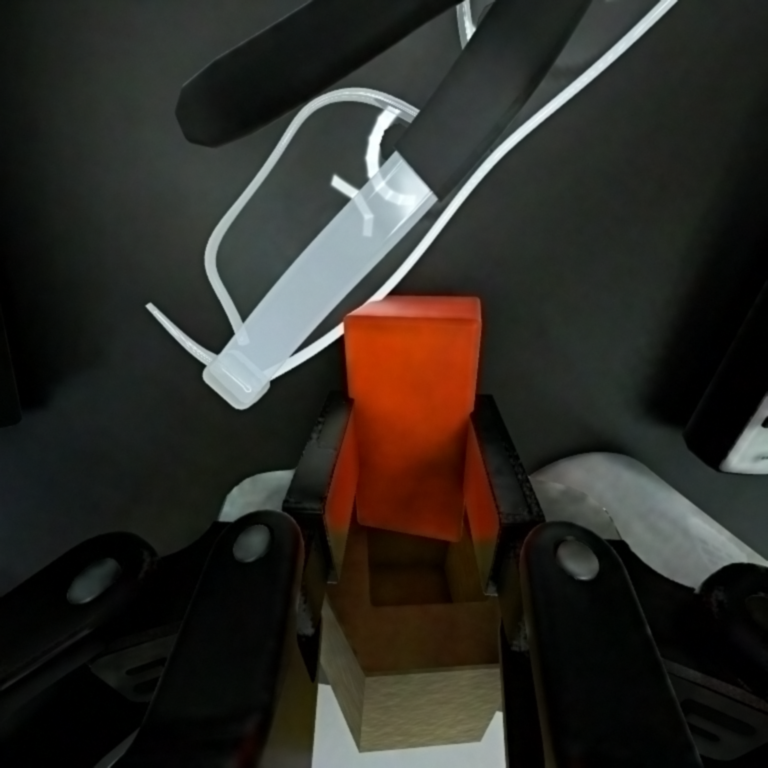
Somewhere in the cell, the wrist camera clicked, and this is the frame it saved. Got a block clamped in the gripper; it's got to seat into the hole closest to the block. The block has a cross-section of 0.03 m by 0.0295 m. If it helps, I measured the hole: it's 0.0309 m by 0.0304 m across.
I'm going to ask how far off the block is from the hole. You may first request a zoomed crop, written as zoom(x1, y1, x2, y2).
zoom(160, 230, 600, 670)
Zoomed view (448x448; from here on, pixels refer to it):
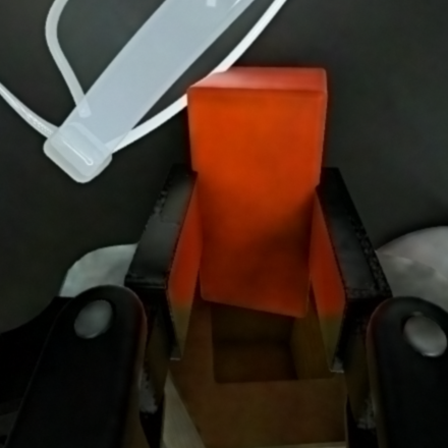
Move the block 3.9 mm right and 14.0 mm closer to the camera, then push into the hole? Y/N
No. Swing the block's tail end 6° right and 3° closer to the camera, pivoting on its leading end. Roll it 19° counterclockwise, as seen from its tail end. Then make that move, and guide it straight in.
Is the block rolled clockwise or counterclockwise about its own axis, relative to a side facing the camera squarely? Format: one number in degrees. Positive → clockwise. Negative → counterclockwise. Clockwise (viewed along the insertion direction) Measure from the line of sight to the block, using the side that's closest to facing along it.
+9
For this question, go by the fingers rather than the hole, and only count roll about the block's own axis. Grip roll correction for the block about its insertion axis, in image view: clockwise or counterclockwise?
counterclockwise
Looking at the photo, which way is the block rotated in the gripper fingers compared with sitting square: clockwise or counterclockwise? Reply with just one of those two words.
clockwise
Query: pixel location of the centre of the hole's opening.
[265, 323]
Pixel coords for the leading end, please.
[260, 273]
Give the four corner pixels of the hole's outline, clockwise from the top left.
[209, 281], [302, 279], [337, 377], [213, 383]
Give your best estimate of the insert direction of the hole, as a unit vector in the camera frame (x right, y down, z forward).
[-0.07, 0.88, 0.46]
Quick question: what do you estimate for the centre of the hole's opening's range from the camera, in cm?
10.7 cm
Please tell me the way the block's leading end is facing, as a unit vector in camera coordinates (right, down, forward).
[0.02, 0.92, 0.40]
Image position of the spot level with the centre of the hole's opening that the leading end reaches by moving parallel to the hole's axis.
[258, 282]
